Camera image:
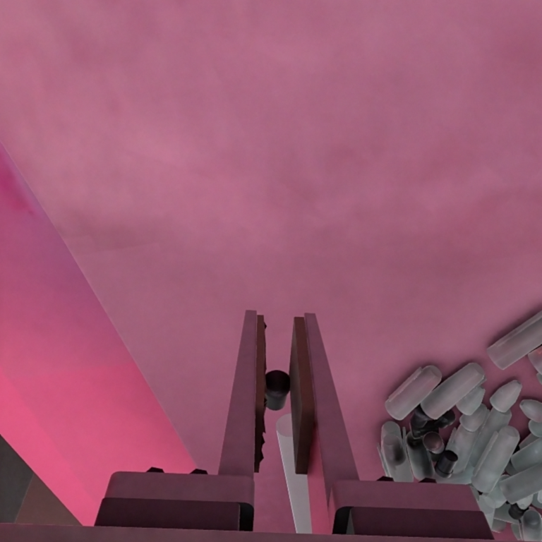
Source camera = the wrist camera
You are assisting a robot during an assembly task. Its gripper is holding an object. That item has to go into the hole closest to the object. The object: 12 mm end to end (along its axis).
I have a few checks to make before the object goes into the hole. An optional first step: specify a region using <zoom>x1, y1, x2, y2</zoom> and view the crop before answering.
<zoom>230, 350, 330, 450</zoom>
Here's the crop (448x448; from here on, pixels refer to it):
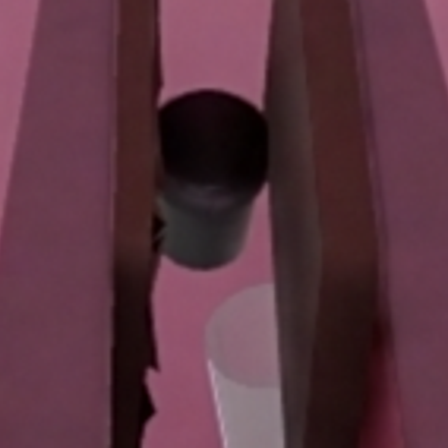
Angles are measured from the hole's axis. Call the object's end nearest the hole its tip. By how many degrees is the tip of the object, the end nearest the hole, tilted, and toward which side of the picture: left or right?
8.4° to the left
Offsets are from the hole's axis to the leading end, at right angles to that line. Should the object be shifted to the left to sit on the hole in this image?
No
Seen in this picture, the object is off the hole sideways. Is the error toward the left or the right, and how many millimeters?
Toward the left, 3.4 mm
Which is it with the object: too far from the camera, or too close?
Too far from the camera, 0.9 mm.
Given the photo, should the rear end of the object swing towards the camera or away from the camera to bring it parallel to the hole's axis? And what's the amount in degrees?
13.4 degrees away
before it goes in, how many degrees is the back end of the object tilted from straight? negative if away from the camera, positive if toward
+13.4°
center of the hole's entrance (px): (269, 335)
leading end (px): (201, 226)
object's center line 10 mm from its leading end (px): (208, 150)
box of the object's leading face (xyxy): [150, 182, 251, 271]
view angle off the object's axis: 30.2 degrees
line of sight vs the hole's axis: 40.3 degrees
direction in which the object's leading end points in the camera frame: [-0.04, 0.68, 0.74]
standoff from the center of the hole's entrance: 11.6 mm
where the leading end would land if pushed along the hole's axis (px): (222, 335)
